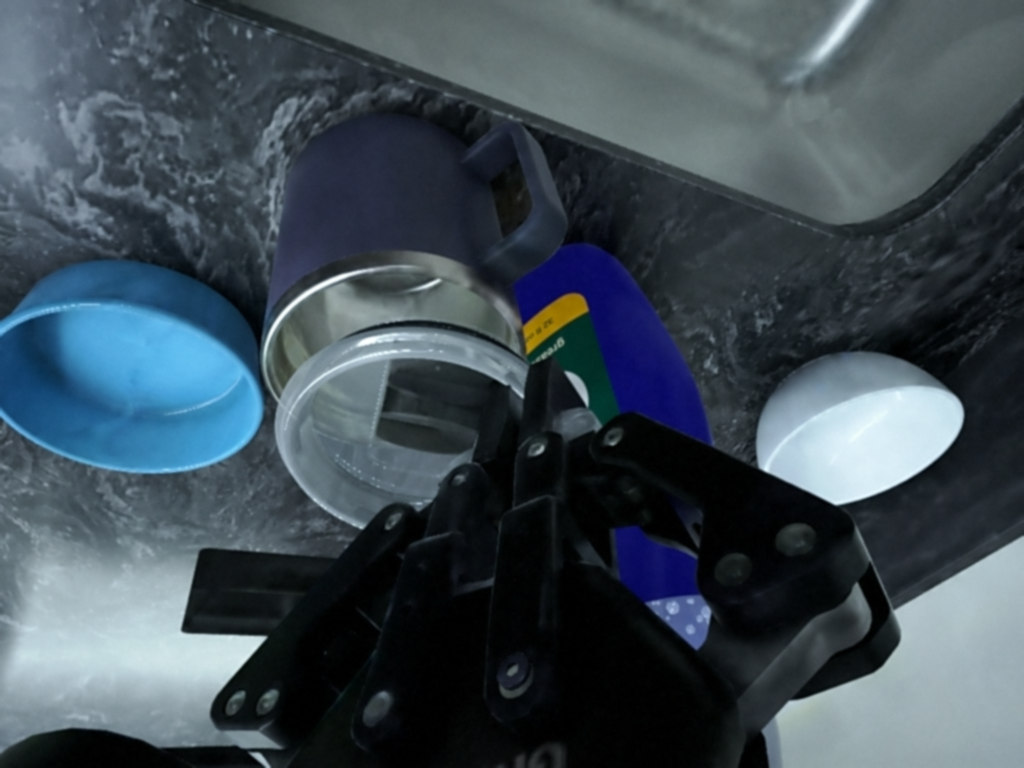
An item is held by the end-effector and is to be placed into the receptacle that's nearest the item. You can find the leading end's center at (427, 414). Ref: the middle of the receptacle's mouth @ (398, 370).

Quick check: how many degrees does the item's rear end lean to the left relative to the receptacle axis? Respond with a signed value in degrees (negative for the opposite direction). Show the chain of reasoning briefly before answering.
Leading end at (427, 414)
10 mm back along its center line: (425, 436)
If it were straight, that would be at (429, 439)
The difference has a component of 4.6 px to the left
At about 3.23 px/mm, that's 4.6 / 3.23 = 1.4 mm
Its rear end leans asin(1.4 / 10) = 8° that way, so its leading end points to the right
Answer: 8

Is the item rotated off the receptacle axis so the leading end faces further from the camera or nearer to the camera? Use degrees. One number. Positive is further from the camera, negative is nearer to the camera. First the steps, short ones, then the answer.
Leading end at (427, 414)
10 mm back along its center line: (425, 436)
If it were straight, that would be at (429, 439)
The difference has a component of 2.4 px nearer to the camera
At about 1.97 px/mm, that's 2.4 / 1.97 = 1.2 mm
Its rear end leans asin(1.2 / 10) = 7° that way, so its leading end points further from the camera
Answer: 7
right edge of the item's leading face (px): (548, 419)
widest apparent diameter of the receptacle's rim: 247 px
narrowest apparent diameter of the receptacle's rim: 169 px
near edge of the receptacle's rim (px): (390, 274)
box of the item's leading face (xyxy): [304, 315, 549, 494]
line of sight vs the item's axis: 44°
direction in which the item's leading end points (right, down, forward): [0.00, -0.65, 0.76]
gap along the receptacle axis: 22.2 mm
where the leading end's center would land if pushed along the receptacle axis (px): (424, 365)
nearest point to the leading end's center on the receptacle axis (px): (400, 420)
